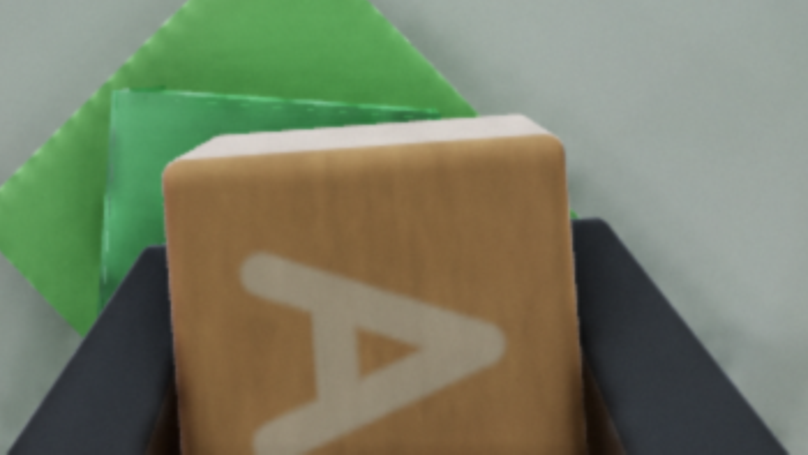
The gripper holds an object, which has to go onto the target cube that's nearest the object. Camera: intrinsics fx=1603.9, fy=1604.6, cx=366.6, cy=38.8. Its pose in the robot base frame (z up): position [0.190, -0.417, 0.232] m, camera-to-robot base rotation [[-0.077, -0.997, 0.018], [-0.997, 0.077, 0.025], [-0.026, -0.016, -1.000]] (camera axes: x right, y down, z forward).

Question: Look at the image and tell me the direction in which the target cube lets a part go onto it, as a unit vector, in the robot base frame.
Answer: [0.00, 0.00, -1.00]
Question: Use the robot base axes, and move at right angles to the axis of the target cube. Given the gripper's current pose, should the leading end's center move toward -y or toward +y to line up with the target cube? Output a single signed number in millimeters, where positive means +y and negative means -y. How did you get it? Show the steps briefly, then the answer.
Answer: Move to the right ≈ -10.8 mm, along [-0.08, -1.00, 0.00]
Move toward the bottom of the picture ≈ -1.1 mm, along [-1.00, 0.08, 0.00]
y: -10.8 × -1.0 + -1.1 × 0.08 = 10.7 mm
So: 10.7
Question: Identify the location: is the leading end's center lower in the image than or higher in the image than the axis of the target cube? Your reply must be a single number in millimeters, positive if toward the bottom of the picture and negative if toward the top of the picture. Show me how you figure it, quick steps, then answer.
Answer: Leading end at (380, 286), target cube at (264, 267)
Gap along the axis ≈ 5.3 mm
Pushed straight on, it lands at (381, 279)
Its miss has a component of 11.6 px toward the bottom of the picture
Scale that way ≈ 10.82 px/mm
Offset = 11.6 / 10.82 = 1.1 mm
So: 1.1
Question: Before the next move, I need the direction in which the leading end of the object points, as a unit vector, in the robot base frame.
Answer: [0.02, 0.00, -1.00]
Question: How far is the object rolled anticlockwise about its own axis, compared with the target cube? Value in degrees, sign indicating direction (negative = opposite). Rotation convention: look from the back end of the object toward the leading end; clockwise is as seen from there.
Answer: 8
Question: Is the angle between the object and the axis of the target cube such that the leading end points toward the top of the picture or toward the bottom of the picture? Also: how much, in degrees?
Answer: 1 deg up
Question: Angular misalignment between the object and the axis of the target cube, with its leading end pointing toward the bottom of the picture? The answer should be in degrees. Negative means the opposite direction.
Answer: -1
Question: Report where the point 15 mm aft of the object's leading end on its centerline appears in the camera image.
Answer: (378, 316)
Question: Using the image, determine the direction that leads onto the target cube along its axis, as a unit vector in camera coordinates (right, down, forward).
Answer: [0.03, 0.02, 1.00]
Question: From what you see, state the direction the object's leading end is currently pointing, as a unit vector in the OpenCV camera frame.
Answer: [0.02, 0.00, 1.00]
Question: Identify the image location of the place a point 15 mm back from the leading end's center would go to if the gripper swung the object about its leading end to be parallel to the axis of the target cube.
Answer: (377, 312)
